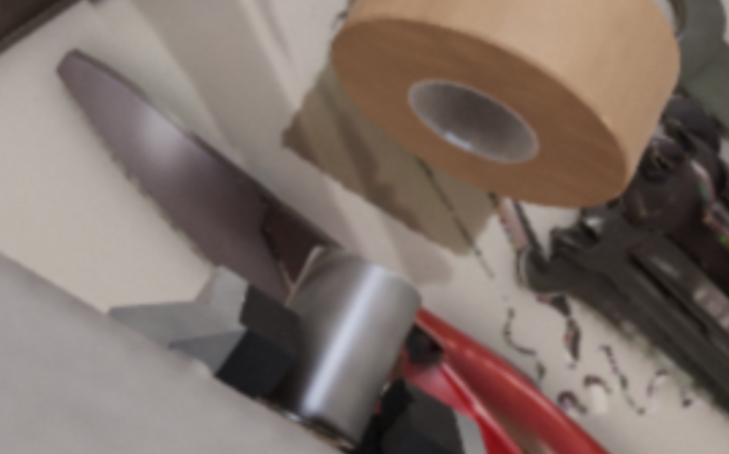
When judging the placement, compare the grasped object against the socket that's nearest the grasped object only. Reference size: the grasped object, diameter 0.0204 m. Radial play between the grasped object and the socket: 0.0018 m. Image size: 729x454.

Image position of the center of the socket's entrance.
[471, 123]
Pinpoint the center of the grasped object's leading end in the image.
[368, 274]
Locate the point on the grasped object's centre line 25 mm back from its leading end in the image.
[303, 412]
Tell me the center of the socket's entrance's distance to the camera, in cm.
15.8 cm
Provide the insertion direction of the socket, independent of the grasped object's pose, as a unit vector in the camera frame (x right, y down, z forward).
[0.48, -0.85, 0.24]
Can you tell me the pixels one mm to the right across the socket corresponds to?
5.6
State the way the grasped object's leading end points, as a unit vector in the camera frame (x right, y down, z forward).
[0.43, -0.87, 0.25]
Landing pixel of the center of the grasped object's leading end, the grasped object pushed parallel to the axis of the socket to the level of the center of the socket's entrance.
[459, 106]
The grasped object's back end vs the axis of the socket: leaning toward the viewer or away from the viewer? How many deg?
0°
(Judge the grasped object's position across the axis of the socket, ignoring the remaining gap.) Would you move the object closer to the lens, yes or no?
No
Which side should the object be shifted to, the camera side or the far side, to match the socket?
The far side, 3.9 mm.
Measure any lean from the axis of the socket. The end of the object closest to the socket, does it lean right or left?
It leans left.
